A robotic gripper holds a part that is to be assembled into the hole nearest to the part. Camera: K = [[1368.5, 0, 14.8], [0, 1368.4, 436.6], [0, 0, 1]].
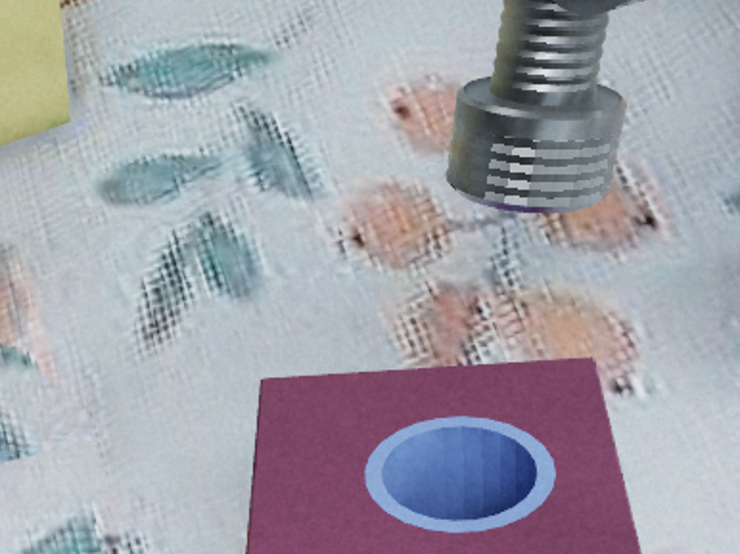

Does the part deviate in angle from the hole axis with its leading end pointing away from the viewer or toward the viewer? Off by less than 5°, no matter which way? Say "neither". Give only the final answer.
toward
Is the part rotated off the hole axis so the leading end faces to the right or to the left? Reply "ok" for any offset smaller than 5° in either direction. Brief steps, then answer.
Leading end at (525, 190)
10 mm back along its center line: (541, 92)
If it were straight, that would be at (525, 99)
The difference has a component of 16.5 px to the right
At about 10.92 px/mm, that's 16.5 / 10.92 = 1.5 mm
Its back end leans asin(1.5 / 10) = 9° that way, so its leading end points to the left
So: left
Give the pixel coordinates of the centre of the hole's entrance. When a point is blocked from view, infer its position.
(458, 471)
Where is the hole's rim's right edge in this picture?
(537, 471)
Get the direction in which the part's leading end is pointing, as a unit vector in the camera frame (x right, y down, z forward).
[0.02, 0.88, 0.48]
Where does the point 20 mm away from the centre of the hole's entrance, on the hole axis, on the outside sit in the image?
(454, 331)
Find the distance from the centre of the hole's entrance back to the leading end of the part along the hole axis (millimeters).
36.1
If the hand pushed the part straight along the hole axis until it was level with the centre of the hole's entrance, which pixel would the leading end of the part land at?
(523, 464)
